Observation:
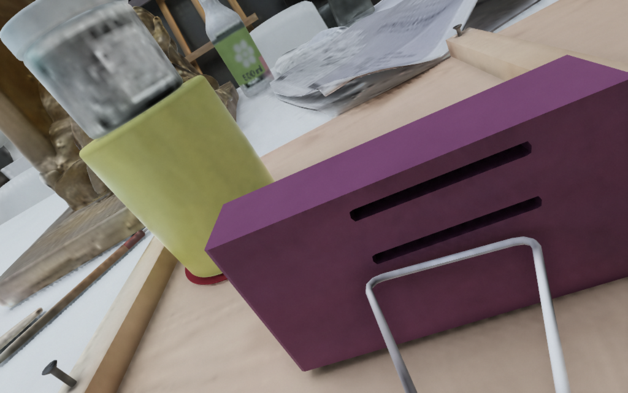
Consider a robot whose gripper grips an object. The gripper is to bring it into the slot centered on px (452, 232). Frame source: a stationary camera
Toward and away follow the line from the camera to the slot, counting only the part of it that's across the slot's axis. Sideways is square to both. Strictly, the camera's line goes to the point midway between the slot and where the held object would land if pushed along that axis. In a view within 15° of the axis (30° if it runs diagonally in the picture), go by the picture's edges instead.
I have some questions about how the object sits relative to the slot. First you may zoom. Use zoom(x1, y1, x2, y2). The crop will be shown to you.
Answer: zoom(238, 3, 628, 393)
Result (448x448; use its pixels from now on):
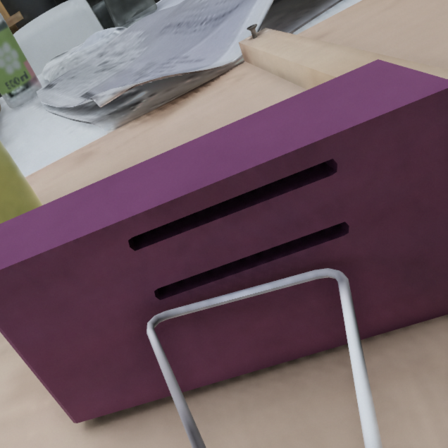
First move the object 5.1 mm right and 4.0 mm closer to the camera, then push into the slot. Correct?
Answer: Not yet. Tilt the object's rear end 12 degrees farther from the camera, pivoting on its leading end. Turn it 3 degrees counterclockwise, as seen from its rear end. Then make that move, and guide it straight in.
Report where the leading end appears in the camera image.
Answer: (236, 293)
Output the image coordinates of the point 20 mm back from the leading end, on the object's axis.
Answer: (259, 347)
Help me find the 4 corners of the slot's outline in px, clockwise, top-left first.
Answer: (152, 290), (348, 220), (350, 233), (157, 301)
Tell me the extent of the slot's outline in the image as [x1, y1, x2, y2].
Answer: [152, 220, 350, 301]
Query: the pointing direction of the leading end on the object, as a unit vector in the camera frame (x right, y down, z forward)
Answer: [0.12, -0.34, 0.93]
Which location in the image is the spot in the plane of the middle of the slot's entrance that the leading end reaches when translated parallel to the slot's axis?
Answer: (231, 283)
